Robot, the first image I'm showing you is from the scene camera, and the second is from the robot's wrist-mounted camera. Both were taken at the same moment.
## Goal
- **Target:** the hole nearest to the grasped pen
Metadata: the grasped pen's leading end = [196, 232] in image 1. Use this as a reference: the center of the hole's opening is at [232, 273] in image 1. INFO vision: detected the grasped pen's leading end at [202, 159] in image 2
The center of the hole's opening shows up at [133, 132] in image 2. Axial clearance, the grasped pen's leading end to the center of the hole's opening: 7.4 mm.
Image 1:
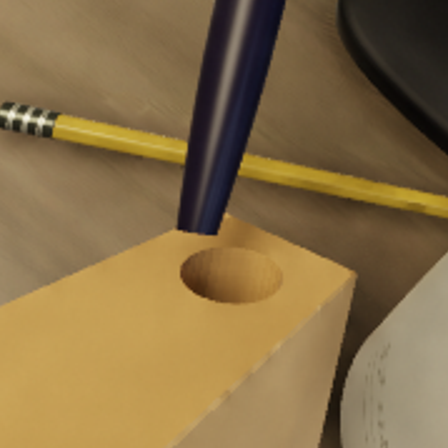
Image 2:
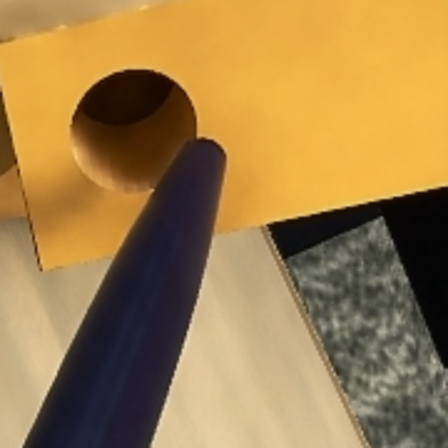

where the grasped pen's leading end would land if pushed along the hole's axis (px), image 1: [187, 286]
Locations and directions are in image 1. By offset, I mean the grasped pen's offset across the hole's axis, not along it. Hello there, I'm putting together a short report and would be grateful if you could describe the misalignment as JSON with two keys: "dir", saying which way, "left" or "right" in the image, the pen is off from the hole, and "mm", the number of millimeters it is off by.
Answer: {"dir": "left", "mm": 5}
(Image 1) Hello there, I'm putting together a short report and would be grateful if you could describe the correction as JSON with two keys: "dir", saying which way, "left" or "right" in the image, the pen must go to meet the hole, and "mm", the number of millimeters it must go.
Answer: {"dir": "right", "mm": 5}
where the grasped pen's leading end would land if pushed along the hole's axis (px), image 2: [195, 138]
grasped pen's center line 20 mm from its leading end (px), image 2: [156, 274]
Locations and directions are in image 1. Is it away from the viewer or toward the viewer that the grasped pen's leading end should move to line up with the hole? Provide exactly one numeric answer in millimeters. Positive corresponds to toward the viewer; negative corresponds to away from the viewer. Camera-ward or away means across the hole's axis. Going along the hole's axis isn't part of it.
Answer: -4
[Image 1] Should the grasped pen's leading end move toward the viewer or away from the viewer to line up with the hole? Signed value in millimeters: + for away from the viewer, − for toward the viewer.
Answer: 4
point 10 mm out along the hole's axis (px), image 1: [246, 204]
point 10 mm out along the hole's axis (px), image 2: [139, 160]
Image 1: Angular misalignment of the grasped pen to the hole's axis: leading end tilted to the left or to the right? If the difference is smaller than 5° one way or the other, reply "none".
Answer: none
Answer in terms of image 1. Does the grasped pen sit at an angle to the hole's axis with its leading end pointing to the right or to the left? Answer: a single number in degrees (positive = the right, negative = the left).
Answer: -2
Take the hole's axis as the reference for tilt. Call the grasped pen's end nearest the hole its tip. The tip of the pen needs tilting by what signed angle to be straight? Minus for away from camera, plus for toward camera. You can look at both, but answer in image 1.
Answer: -23°
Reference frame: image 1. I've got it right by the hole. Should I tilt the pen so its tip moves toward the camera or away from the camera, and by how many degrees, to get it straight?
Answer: Tip away from the camera, 23°
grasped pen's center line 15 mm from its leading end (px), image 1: [224, 114]
